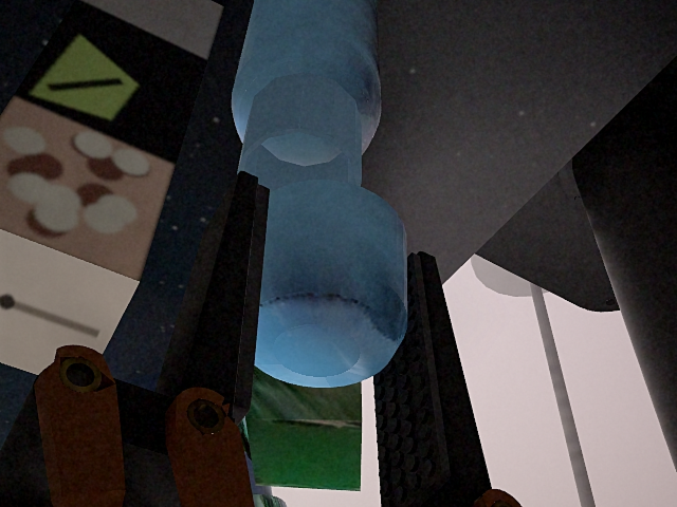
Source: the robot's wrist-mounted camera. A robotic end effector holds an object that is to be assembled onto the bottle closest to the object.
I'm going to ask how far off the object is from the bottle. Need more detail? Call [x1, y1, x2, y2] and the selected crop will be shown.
[160, 30, 550, 420]
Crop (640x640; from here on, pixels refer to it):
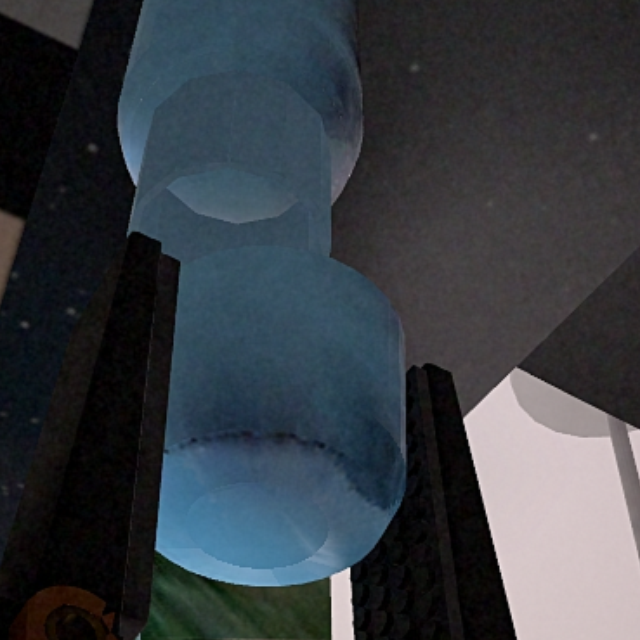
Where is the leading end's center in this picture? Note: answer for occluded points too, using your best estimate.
[271, 347]
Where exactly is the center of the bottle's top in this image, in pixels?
[228, 248]
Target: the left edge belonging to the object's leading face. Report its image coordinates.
[137, 335]
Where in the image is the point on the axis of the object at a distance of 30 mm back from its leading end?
[258, 511]
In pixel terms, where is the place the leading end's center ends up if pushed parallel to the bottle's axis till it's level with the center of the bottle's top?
[276, 241]
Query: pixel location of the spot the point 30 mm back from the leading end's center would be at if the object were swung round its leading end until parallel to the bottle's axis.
[263, 498]
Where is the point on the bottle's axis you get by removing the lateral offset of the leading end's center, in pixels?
[217, 355]
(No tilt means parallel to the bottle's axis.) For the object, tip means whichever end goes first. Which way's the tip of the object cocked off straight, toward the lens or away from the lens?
Toward
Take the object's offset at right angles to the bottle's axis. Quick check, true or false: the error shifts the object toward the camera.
True
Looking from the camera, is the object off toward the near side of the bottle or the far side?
Near side
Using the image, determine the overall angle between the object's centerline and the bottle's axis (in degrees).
5°
